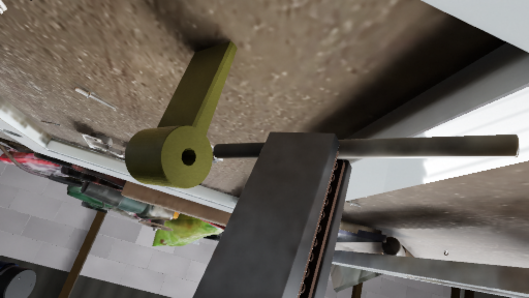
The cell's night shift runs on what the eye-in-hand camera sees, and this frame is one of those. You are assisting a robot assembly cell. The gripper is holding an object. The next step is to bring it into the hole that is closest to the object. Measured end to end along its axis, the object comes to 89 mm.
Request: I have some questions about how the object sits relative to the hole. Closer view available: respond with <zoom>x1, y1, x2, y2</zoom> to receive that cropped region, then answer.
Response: <zoom>140, 90, 260, 210</zoom>
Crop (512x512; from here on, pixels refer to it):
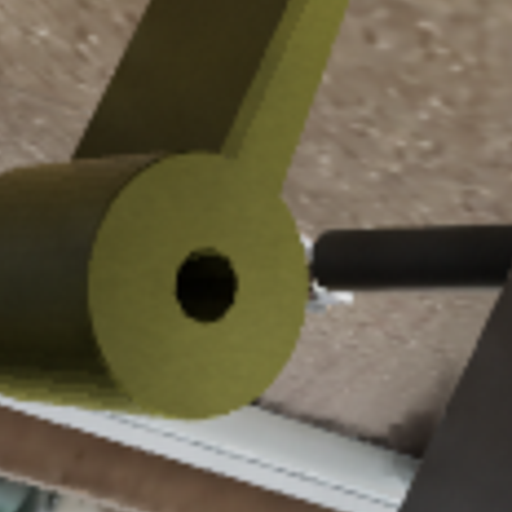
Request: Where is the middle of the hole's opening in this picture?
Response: [206, 285]
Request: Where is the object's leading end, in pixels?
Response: [328, 261]
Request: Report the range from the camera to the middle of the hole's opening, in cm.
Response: 12.8 cm
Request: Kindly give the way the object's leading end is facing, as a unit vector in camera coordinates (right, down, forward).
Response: [-0.85, 0.02, 0.52]
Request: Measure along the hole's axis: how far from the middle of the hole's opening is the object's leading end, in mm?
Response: 14.1 mm
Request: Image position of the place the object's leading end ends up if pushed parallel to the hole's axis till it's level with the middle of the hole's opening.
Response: [228, 261]
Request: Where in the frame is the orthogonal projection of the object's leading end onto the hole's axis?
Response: [306, 287]
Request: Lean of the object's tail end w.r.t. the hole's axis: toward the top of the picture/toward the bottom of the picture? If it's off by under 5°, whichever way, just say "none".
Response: none
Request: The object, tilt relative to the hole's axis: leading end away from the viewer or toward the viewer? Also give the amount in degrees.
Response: toward, 8°
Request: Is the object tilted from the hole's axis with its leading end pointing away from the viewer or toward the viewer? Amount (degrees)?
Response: toward, 8°
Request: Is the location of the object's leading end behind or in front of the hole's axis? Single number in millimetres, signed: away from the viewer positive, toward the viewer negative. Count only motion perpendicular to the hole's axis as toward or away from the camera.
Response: 2.5
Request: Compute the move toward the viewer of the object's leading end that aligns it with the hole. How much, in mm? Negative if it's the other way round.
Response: 2.5
